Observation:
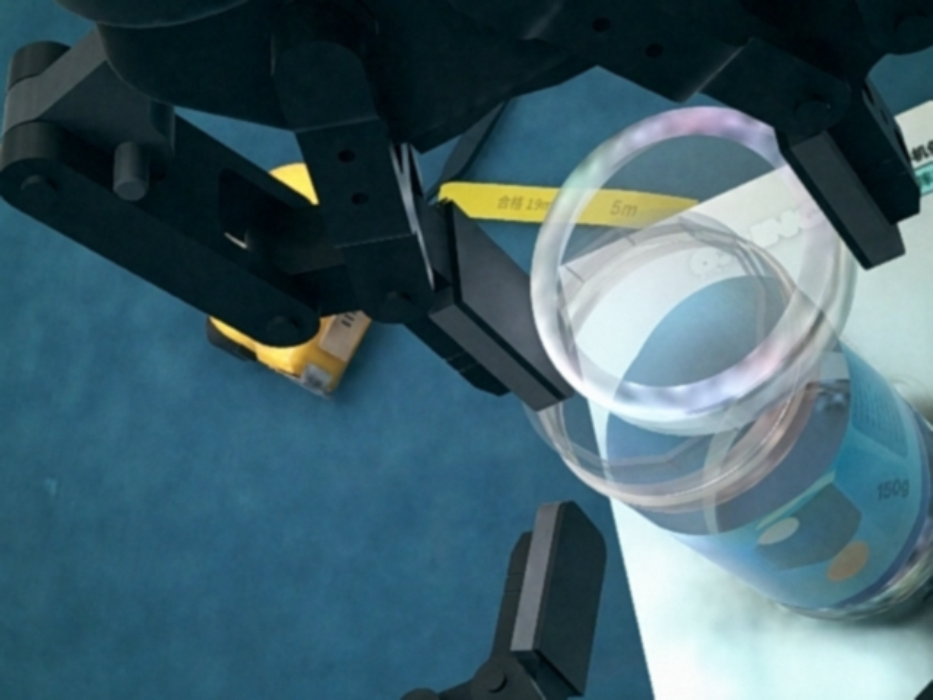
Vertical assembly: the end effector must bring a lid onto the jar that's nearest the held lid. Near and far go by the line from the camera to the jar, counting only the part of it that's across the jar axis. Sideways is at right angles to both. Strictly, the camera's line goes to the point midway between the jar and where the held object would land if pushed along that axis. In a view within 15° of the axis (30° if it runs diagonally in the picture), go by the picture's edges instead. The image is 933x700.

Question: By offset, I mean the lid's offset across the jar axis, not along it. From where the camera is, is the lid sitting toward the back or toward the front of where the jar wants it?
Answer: front
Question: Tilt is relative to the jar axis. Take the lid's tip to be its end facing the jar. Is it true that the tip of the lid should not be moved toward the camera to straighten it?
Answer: No
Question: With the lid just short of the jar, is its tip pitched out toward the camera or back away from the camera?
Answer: Back away from the camera
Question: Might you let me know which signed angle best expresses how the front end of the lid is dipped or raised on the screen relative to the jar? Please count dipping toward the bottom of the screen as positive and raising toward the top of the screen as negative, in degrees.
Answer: -2°
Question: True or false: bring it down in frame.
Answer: True
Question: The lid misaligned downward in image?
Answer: No
